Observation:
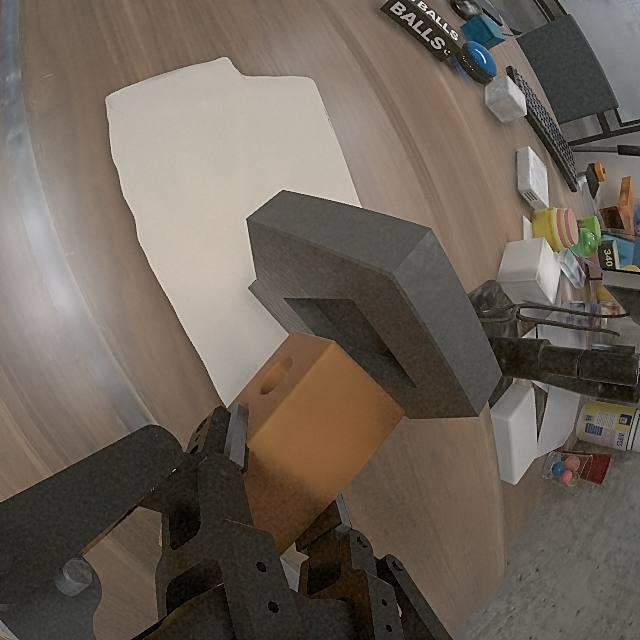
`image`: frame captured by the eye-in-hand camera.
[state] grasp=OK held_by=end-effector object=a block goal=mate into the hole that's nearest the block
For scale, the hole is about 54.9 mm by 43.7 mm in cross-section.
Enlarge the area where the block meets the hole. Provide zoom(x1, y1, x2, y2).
zoom(190, 220, 460, 490)
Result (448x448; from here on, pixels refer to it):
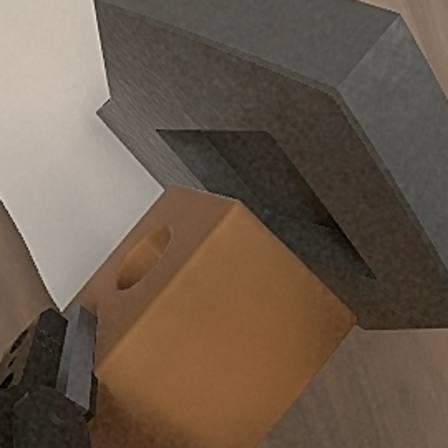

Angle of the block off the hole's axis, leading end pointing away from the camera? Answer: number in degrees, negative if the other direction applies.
-5

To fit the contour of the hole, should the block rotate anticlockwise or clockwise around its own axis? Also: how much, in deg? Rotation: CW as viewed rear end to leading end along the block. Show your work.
Across its leading end, its midline runs from [199, 187] to [306, 291]
Matched to the hole, that would run from [203, 189] to [300, 288]
So it's rolled about 7° anticlockwise
Final answer: 7 degrees clockwise

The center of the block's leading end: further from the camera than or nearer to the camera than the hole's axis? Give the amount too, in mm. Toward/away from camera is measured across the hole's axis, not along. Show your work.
Leading end at [256, 242], hole at [255, 197]
Gap along the axis ≈ 5.6 mm
Pushed straight in, it lands at [269, 226]
Its miss has a component of 12.7 px further from the camera
Scale that way ≈ 1.16 px/mm
Offset = 12.7 / 1.16 = 10.9 mm
Final answer: 10.9 mm further

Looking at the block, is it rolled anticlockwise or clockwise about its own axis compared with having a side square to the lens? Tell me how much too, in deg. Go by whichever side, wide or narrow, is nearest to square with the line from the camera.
25 degrees clockwise
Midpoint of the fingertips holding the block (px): [135, 397]
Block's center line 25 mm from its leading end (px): [191, 317]
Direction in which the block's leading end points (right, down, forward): [0.65, -0.73, 0.20]
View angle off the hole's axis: 73 degrees
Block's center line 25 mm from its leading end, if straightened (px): [191, 317]
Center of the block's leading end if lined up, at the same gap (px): [240, 214]
